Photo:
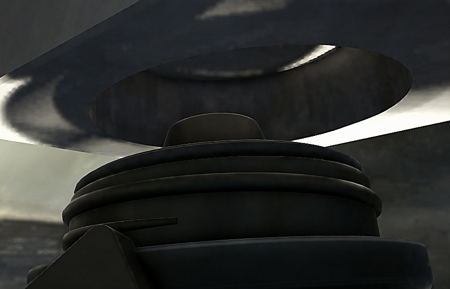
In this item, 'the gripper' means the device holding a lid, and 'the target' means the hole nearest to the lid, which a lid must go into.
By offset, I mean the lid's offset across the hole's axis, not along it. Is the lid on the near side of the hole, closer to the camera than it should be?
No
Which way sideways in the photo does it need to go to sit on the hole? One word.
right
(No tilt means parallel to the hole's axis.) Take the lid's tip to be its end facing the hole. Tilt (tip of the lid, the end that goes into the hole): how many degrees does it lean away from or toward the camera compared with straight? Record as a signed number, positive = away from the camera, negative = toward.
6°
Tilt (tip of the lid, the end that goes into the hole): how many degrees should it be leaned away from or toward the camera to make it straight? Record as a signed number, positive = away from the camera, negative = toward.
-6°
